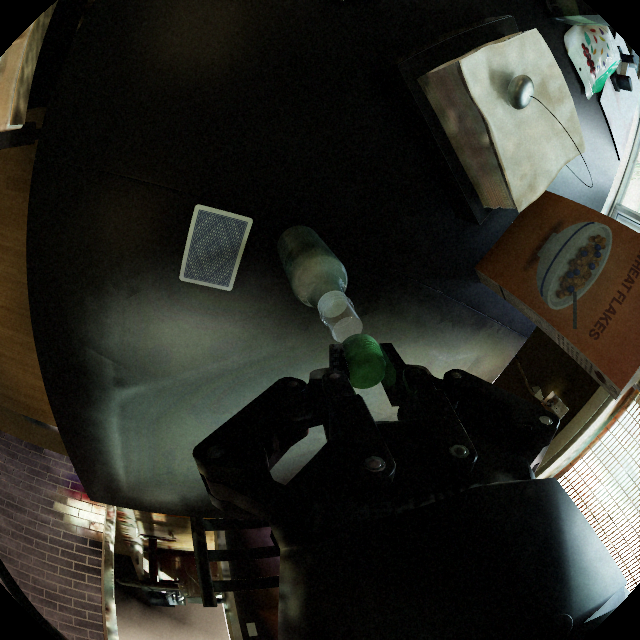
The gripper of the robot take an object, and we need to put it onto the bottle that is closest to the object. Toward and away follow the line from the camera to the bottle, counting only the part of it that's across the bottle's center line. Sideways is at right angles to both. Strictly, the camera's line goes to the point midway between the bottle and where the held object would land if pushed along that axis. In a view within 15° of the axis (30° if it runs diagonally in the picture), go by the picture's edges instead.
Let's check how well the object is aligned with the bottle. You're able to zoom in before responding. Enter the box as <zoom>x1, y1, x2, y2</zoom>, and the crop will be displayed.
<zoom>290, 280, 410, 400</zoom>
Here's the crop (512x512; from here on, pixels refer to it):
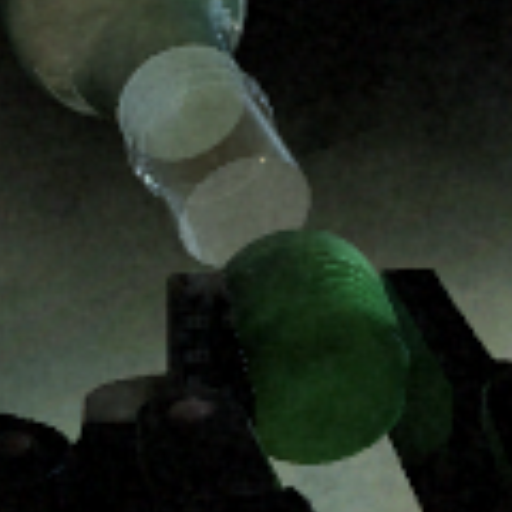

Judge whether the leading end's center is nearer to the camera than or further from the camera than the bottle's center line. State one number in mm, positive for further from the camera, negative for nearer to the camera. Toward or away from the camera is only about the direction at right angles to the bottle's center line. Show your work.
Leading end at (293, 305), bottle at (245, 213)
Gap along the axis ≈ 15.0 mm
Pushed straight on, it lands at (258, 242)
Its miss has a component of 31.7 px further from the camera
Scale that way ≈ 4.81 px/mm
Offset = 31.7 / 4.81 = 6.6 mm
Final answer: 6.6

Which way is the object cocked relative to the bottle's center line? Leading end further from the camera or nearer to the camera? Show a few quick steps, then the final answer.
If it were straight, the object would be seen about 47° from end-on
It's seen about 31° from end-on
Its back end leans 47 - 31 = 16° nearer to the camera, so its leading end points further from the camera
Final answer: further

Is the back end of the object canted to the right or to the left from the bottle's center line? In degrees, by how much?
left, 6°
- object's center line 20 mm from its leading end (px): (317, 381)
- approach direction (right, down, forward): [-0.26, -0.56, 0.79]
